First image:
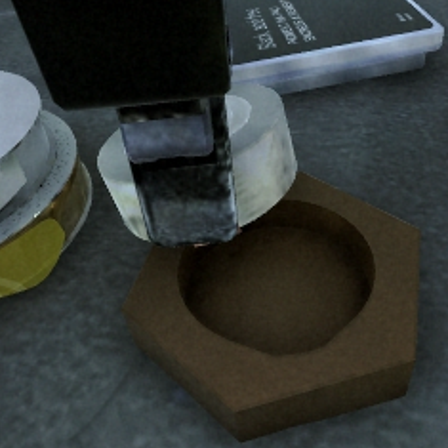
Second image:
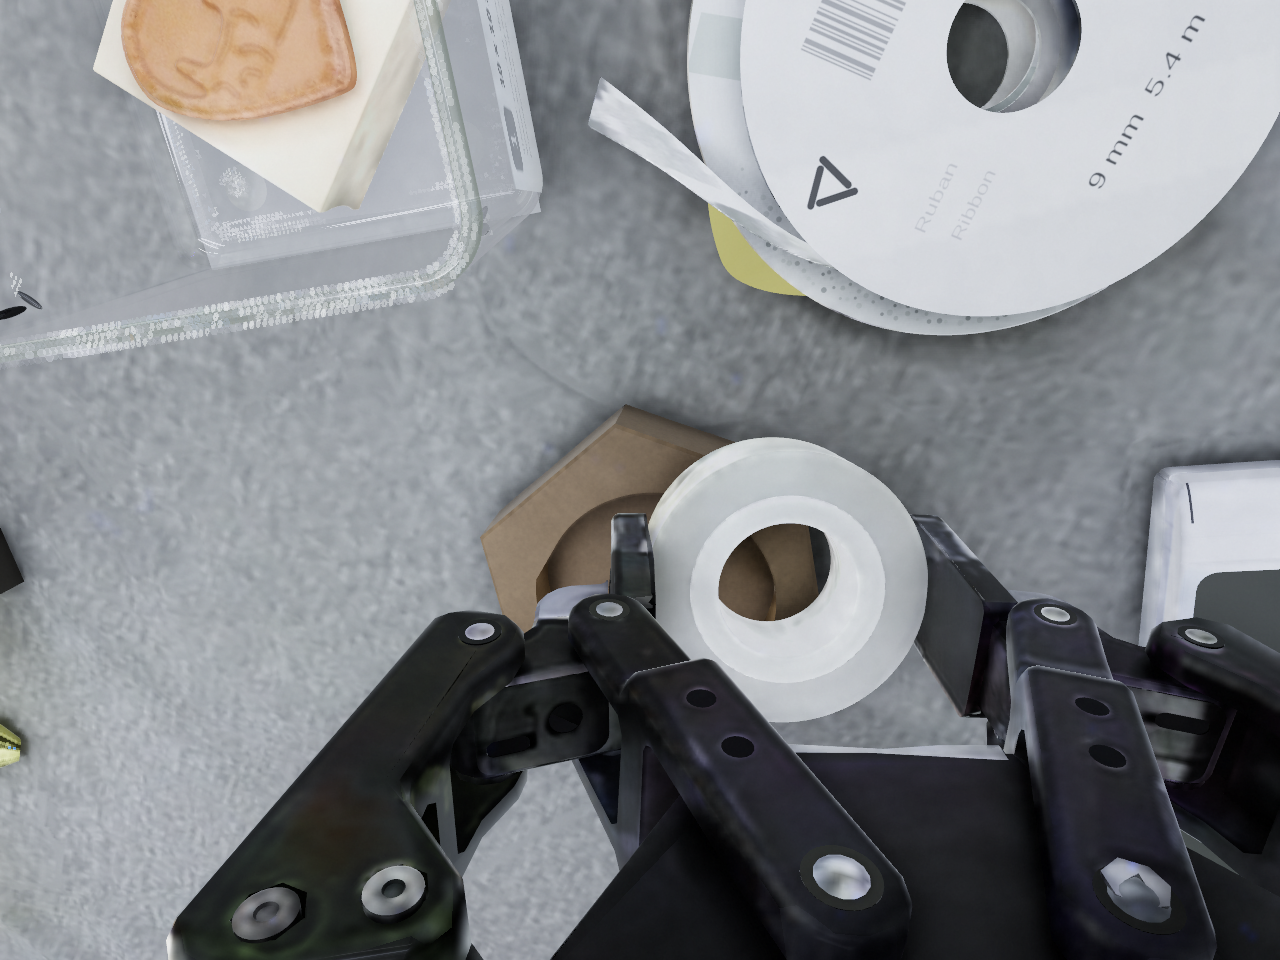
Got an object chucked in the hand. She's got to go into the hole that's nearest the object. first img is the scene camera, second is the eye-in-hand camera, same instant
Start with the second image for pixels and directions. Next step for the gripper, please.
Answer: Tilt the object's tail end 8 deg left and 11 deg to the far side, pivoting on its leading end. Move the object 23.1 mm left and 17.9 mm to the far side. Then slide it straight in.
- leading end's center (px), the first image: (208, 188)
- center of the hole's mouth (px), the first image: (274, 267)
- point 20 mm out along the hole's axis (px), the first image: (271, 213)
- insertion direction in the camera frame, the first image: [0.12, 0.69, 0.72]
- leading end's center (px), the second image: (763, 562)
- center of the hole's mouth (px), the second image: (653, 600)
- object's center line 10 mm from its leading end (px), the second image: (772, 576)
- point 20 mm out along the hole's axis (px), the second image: (643, 646)
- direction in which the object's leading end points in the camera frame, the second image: [-0.03, -0.18, 0.98]
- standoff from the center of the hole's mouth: 10.5 mm
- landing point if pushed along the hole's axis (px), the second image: (762, 541)
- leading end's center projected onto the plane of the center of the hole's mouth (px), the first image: (212, 214)
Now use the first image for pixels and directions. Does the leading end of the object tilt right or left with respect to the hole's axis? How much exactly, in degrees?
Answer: 10 deg right
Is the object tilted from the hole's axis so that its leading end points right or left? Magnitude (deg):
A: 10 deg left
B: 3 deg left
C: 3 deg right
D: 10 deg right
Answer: D
